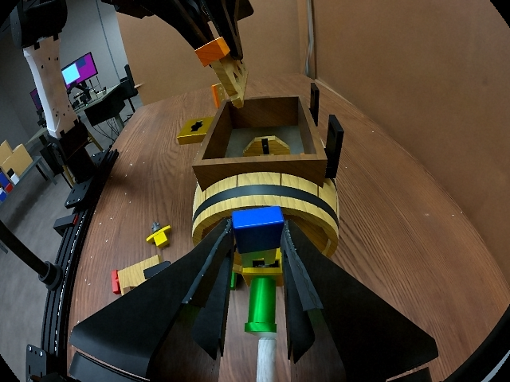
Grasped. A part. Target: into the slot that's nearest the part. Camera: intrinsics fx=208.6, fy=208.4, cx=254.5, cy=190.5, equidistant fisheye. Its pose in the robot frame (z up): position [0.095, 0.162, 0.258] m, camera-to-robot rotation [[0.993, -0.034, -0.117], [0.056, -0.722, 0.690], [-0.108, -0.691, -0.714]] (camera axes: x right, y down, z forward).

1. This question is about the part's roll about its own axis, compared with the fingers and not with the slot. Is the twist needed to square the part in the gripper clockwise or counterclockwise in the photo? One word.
clockwise
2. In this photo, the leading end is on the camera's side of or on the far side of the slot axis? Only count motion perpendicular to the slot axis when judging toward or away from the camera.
Camera's side
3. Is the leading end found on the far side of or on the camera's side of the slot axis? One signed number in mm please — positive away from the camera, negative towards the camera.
-3.0
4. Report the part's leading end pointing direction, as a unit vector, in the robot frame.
[-0.09, -0.02, -1.00]
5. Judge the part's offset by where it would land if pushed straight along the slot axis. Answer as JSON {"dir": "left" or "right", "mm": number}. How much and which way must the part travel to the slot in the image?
{"dir": "right", "mm": 2.9}
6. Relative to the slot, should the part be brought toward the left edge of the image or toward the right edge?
It should be brought toward the right edge.
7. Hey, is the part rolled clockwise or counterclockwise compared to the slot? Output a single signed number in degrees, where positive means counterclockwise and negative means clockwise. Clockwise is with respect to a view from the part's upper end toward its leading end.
12
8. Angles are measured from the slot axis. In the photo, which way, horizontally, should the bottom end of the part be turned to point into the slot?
Right
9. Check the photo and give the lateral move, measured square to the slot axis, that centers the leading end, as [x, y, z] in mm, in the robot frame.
[2.1, 3.6, 0.0]
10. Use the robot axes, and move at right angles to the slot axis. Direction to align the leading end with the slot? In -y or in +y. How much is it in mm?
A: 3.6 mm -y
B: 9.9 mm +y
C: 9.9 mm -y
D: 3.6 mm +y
D
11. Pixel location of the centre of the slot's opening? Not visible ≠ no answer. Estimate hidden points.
[262, 263]
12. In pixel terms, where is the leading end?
[258, 264]
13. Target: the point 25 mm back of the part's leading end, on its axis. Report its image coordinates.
[258, 245]
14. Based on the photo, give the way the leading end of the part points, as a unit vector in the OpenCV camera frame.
[0.02, 0.70, 0.71]
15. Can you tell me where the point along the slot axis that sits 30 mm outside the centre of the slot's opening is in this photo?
[258, 241]
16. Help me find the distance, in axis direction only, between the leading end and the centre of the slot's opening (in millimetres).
5.8
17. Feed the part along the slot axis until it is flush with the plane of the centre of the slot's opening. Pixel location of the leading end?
[259, 268]
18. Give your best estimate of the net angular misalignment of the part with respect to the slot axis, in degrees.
5
